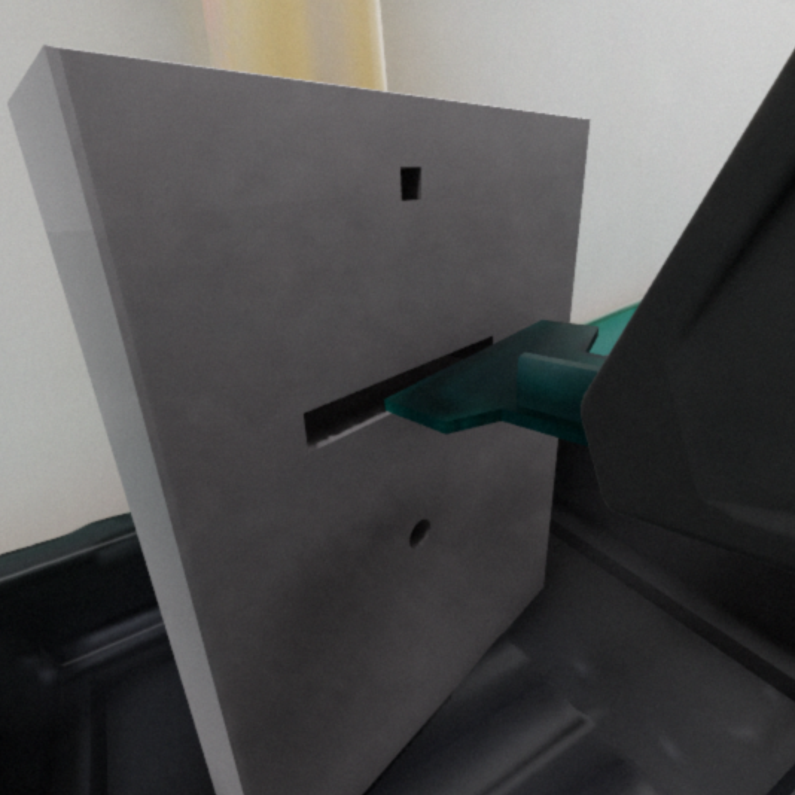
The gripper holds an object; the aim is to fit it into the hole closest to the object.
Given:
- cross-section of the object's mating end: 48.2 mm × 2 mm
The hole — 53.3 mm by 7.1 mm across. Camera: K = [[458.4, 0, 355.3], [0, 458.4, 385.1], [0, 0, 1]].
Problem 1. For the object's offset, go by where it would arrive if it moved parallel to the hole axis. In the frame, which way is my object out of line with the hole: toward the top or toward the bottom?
top

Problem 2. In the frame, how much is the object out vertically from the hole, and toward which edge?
8 mm, toward the top edge

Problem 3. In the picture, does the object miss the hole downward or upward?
It misses upward in the picture.

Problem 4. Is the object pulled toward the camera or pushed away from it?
pushed

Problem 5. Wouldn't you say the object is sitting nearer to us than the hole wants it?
No

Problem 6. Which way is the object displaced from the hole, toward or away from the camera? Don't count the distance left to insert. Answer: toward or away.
away

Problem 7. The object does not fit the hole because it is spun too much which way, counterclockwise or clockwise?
counterclockwise

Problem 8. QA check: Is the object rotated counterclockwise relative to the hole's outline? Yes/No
Yes
